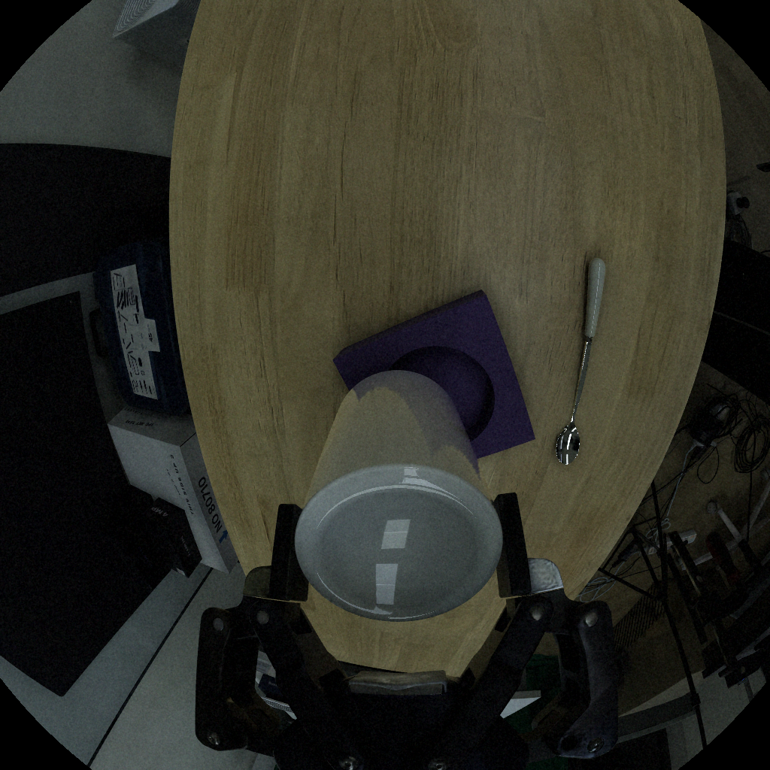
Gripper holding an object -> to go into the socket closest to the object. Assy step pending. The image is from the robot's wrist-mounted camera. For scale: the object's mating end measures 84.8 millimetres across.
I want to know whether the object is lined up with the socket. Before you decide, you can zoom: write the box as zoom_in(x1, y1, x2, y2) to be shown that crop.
zoom_in(120, 270, 560, 710)
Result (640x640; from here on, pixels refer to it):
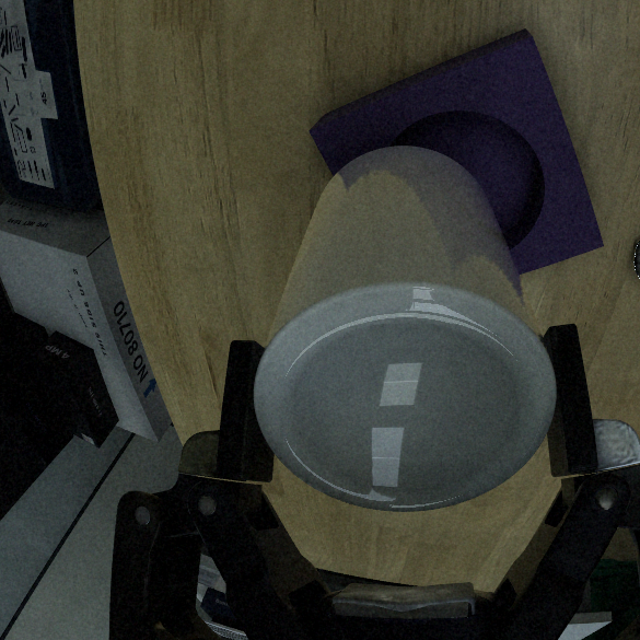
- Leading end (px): [403, 236]
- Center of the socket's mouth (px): [460, 192]
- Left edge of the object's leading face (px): [312, 223]
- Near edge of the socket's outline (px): [474, 111]
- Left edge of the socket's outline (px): [376, 179]
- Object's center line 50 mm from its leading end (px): [404, 281]
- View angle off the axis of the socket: 26°
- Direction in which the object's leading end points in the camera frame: [0.03, -0.19, 0.98]
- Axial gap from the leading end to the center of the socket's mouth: 31.5 mm
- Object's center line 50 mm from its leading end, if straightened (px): [385, 305]
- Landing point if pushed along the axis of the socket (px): [411, 204]

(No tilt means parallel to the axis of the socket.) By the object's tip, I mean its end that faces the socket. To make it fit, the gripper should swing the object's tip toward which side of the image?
Right

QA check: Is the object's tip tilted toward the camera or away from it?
The tip is tilted 14° away from the camera.

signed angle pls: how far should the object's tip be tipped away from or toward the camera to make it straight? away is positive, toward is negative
-14°

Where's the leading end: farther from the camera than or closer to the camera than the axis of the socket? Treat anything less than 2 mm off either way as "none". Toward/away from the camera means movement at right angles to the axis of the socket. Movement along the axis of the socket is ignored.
Farther

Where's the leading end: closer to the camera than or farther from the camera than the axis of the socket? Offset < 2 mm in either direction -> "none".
Farther
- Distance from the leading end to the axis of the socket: 26.0 mm
